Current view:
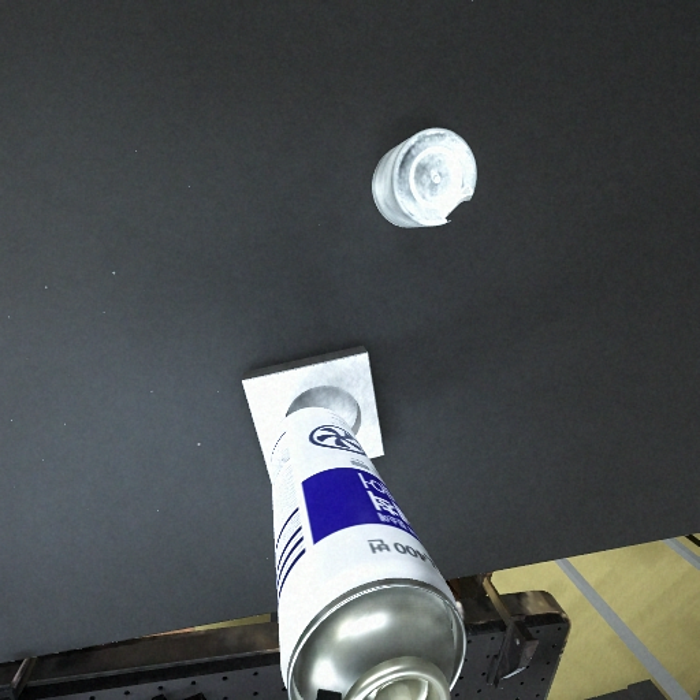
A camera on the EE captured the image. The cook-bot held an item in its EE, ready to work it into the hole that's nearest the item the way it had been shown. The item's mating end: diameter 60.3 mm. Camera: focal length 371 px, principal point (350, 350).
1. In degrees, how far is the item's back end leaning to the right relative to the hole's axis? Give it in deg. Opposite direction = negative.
3

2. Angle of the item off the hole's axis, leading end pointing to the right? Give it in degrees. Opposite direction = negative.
-3

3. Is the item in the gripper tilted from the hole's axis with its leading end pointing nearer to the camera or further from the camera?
further

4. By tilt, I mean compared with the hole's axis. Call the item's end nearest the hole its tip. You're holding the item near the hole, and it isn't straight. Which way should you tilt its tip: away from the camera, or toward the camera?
toward

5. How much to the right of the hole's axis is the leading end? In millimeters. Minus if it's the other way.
-13

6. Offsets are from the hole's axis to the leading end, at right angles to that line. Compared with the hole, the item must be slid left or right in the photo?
Right

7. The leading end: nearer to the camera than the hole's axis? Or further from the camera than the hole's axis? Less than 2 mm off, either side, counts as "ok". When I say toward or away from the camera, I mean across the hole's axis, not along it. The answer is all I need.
nearer

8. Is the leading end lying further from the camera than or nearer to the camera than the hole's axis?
nearer

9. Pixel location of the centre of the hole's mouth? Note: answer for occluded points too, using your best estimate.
(323, 421)

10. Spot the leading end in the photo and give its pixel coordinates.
(311, 443)

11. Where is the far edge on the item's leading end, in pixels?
(320, 478)

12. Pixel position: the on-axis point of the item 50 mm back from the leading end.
(322, 477)

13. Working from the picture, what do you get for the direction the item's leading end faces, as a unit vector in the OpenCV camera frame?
[-0.23, -0.17, 0.96]

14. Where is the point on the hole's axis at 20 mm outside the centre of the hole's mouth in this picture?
(327, 433)

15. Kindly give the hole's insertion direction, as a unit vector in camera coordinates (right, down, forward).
[-0.19, -0.30, 0.94]

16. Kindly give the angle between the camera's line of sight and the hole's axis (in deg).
29°

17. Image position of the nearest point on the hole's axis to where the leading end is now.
(329, 444)

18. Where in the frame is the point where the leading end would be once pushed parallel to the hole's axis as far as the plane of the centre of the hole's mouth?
(307, 420)
